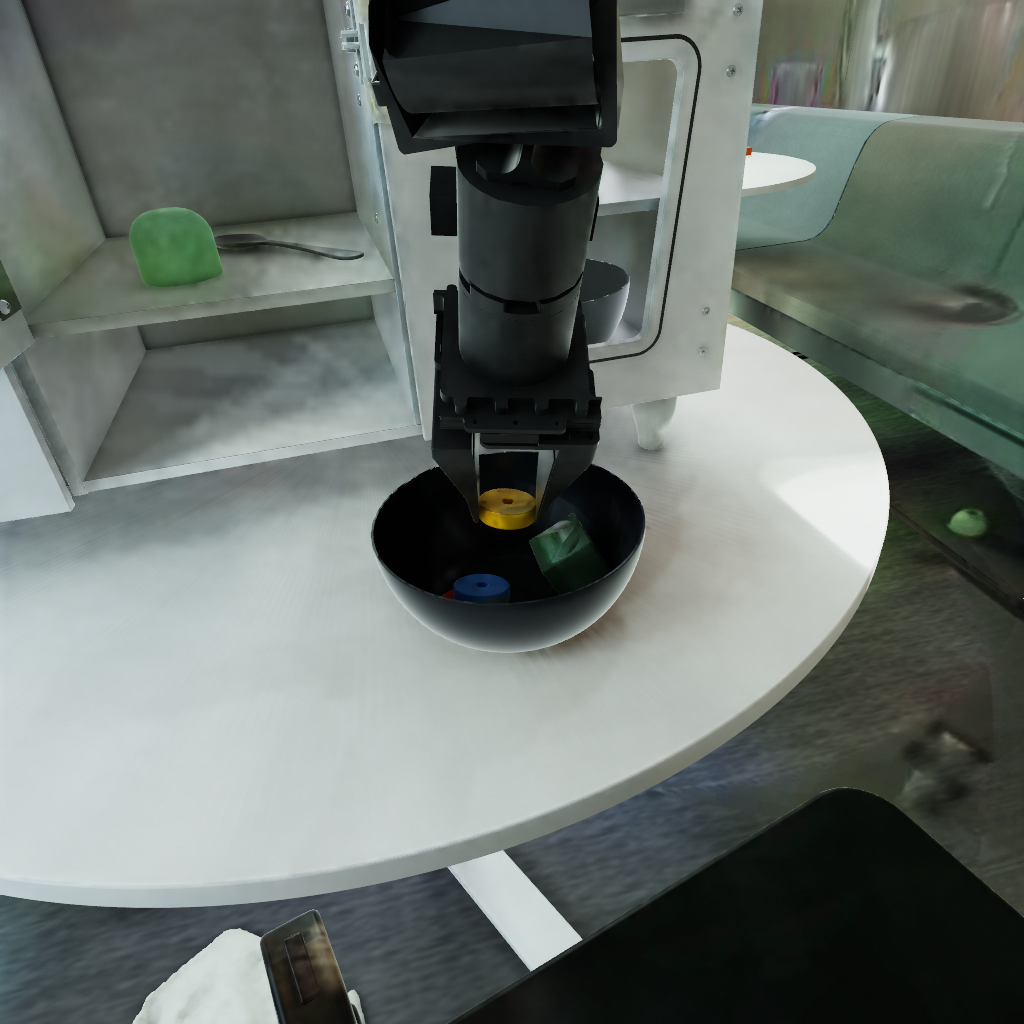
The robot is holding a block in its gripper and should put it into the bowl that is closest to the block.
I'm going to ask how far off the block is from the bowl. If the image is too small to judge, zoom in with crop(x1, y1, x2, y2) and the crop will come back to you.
crop(180, 250, 740, 810)
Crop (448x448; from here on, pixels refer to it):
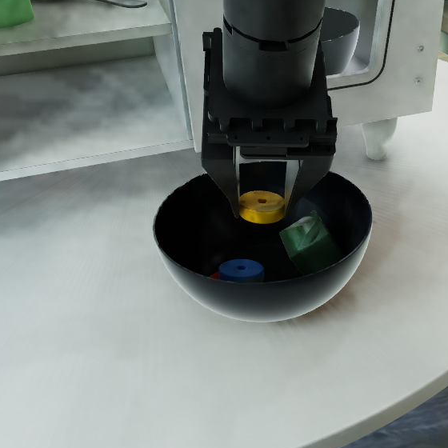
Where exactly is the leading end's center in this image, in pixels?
[261, 212]
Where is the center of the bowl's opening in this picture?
[262, 212]
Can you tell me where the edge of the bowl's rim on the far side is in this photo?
[258, 162]
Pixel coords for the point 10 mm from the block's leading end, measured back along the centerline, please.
[262, 201]
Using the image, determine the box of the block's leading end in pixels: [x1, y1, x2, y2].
[237, 201, 284, 224]
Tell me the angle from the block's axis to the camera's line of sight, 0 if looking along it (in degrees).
61
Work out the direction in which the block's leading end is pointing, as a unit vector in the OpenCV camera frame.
[-0.07, 0.88, 0.48]
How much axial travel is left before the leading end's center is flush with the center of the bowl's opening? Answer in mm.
5.3 mm
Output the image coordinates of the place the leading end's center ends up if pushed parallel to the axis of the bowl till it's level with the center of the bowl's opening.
[261, 218]
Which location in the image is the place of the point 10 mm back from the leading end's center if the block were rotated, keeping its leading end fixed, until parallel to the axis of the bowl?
[260, 201]
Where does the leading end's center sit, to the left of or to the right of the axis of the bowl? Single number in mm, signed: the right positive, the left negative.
-0.6
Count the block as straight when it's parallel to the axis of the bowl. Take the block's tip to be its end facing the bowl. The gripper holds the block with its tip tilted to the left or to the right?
The tip is tilted to the left.
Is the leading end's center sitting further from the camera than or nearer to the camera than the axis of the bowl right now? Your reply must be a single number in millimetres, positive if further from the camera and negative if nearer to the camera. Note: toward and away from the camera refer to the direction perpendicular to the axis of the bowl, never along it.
-8.3
